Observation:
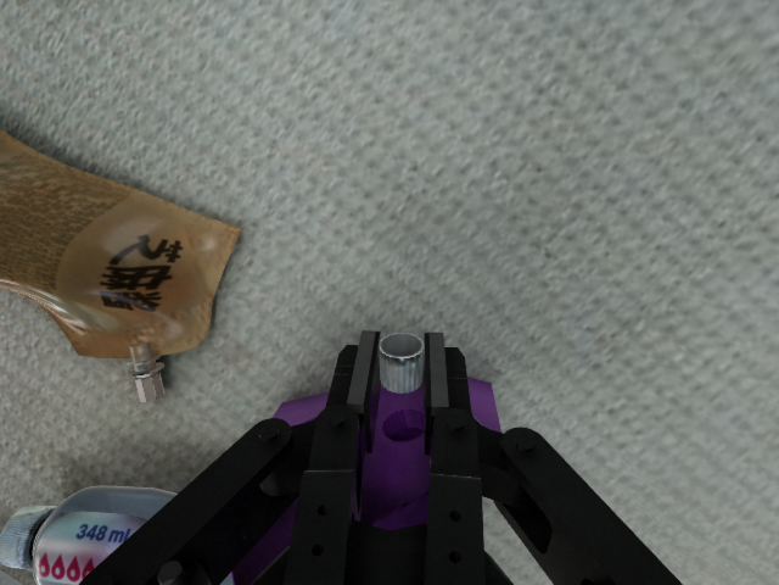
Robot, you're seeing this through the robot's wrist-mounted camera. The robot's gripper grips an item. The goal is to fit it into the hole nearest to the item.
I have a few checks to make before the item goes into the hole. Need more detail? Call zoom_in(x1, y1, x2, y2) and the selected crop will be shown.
zoom_in(320, 300, 490, 470)
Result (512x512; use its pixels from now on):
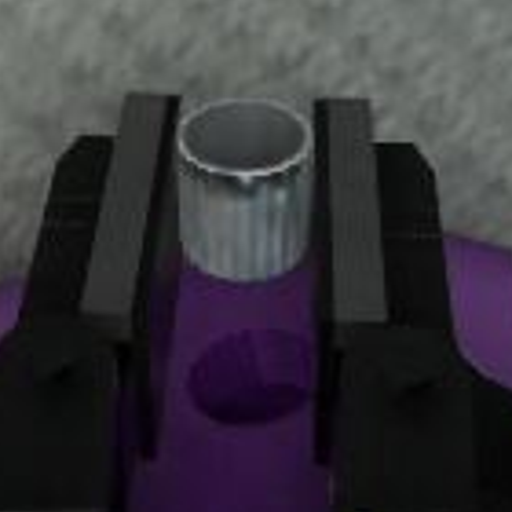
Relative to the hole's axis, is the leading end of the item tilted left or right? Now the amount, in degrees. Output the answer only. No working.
left, 10 degrees
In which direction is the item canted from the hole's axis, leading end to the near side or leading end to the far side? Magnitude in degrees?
far side, 2 degrees
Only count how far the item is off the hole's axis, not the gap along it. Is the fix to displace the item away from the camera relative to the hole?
No
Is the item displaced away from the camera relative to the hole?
Yes
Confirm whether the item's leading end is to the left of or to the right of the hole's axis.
right
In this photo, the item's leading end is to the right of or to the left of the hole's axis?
right
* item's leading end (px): [244, 244]
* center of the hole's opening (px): [254, 374]
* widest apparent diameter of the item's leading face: 128 px
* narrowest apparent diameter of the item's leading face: 81 px
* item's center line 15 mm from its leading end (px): [244, 140]
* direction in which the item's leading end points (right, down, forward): [0.02, 0.88, 0.47]
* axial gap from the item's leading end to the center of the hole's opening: 16.1 mm
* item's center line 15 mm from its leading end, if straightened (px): [222, 141]
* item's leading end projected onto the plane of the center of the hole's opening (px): [267, 346]
